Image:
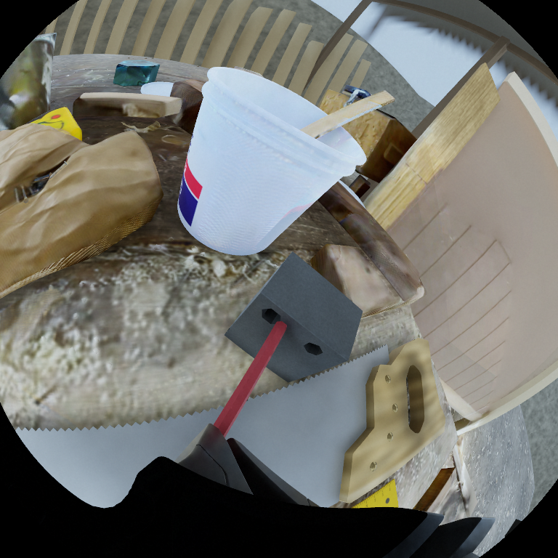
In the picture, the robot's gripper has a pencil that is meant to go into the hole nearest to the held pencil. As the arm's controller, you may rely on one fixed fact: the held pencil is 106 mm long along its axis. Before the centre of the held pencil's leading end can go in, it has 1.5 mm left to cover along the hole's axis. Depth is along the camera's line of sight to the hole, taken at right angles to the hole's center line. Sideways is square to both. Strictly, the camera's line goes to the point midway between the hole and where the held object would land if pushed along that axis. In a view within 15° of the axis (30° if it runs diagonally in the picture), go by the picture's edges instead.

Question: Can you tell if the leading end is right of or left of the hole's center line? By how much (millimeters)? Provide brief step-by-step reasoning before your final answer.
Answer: Leading end at x=281, y=325, hole at x=271, y=316
Gap along the axis ≈ 1.5 mm
Pushed straight in, it lands at x=282, y=323
Its miss has a component of 13.5 px right
Scale that way ≈ 2.06 px/mm
Offset = 13.5 / 2.06 = 6.6 mm
Answer: 6.6 mm right

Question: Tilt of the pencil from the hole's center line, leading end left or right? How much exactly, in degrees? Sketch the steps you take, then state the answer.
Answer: Leading end at x=281, y=325
50 mm back along its center line: x=229, y=415
If it were straight, that would be at x=225, y=415
The difference has a component of 2.6 px right
At about 2.7 px/mm, that's 2.6 / 2.7 = 1.0 mm
Its back end leans asin(1.0 / 50) = 1° that way, so its leading end points left
Answer: 1° left

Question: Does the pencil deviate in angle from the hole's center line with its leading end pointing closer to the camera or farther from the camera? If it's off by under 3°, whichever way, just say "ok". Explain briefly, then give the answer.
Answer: If it were straight, the pencil would be seen about 55° from end-on
It's seen about 51° from end-on
Its back end leans 55 - 51 = 4° closer to the camera, so its leading end points farther from the camera
Answer: Farther
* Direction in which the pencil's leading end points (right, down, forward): [0.39, -0.54, 0.75]
